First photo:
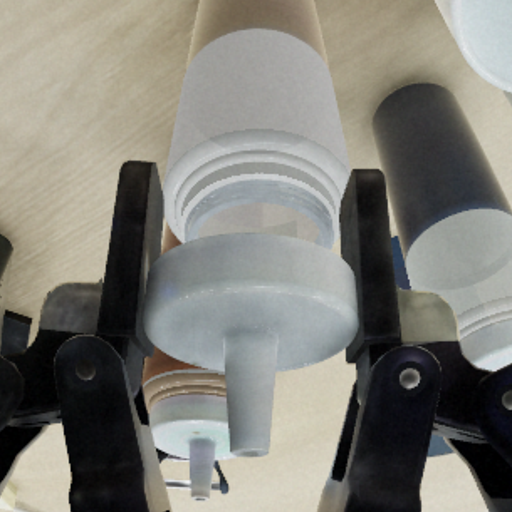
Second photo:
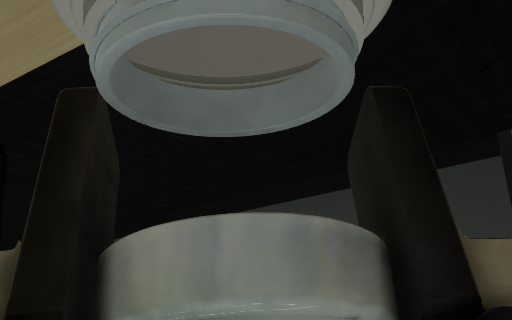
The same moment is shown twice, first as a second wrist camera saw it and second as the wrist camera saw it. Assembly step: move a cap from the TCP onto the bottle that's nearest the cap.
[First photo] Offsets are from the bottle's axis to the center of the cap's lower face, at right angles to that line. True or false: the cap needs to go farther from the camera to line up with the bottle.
True
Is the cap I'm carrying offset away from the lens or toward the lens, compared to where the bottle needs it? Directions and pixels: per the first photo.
It's offset toward the lens.
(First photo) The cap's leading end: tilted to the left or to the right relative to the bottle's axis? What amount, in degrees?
Right, 1°
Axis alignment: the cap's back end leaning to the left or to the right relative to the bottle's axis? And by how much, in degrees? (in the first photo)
Left, 1°
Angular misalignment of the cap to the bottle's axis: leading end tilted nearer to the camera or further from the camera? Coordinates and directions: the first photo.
Nearer
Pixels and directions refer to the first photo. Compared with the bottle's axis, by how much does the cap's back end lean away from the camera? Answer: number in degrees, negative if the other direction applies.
9
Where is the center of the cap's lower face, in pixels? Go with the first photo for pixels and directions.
(251, 288)
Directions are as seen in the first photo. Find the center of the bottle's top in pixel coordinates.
(259, 249)
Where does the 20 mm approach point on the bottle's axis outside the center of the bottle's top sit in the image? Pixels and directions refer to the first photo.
(260, 317)
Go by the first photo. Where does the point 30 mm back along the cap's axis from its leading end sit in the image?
(249, 435)
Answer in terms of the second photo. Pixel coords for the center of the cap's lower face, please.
(243, 267)
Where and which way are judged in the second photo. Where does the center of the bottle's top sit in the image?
(226, 89)
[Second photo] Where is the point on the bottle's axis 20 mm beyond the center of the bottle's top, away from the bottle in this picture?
(229, 238)
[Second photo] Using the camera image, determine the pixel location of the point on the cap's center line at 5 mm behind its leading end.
(245, 302)
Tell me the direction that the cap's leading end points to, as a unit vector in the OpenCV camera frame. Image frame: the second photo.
[-0.05, -0.88, 0.48]
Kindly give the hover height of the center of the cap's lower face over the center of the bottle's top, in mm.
21.6 mm
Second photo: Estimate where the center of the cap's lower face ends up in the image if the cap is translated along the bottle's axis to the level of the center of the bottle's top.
(239, 126)
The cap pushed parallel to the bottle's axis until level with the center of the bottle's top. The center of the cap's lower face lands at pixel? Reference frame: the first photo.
(251, 212)
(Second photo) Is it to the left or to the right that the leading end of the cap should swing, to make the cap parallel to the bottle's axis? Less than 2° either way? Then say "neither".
neither
